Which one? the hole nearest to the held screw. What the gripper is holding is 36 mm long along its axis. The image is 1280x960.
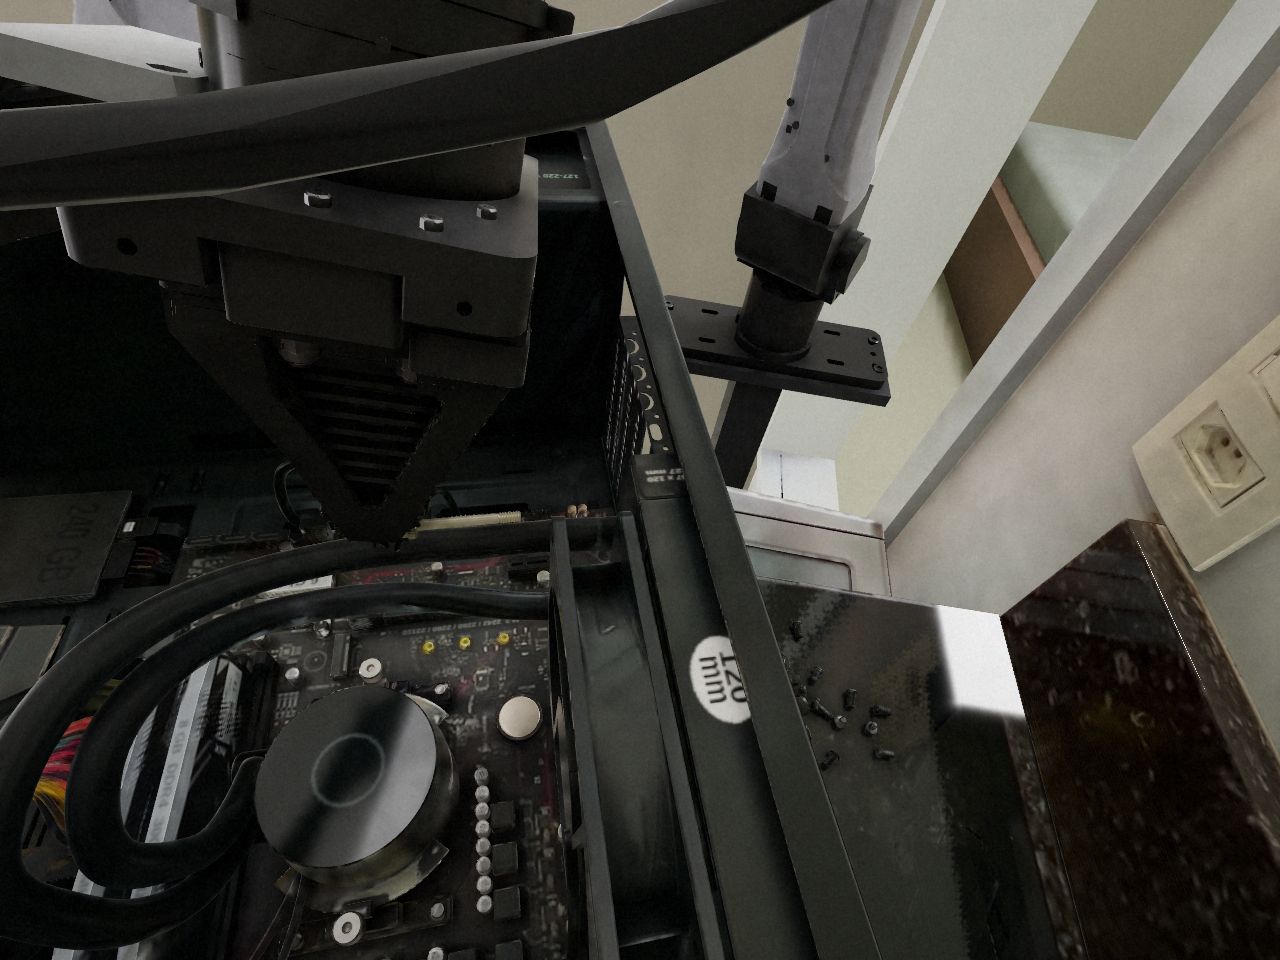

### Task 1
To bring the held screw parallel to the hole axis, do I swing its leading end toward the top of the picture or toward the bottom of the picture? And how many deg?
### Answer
0 degrees
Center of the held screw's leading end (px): (520, 516)
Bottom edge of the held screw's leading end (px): (521, 522)
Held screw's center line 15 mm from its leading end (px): (469, 520)
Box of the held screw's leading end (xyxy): [520, 510, 521, 521]
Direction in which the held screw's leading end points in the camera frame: [0.98, -0.08, 0.20]
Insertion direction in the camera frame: [0.98, -0.07, 0.20]
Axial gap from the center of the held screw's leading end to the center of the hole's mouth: 8.9 mm
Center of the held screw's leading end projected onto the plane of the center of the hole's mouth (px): (550, 513)
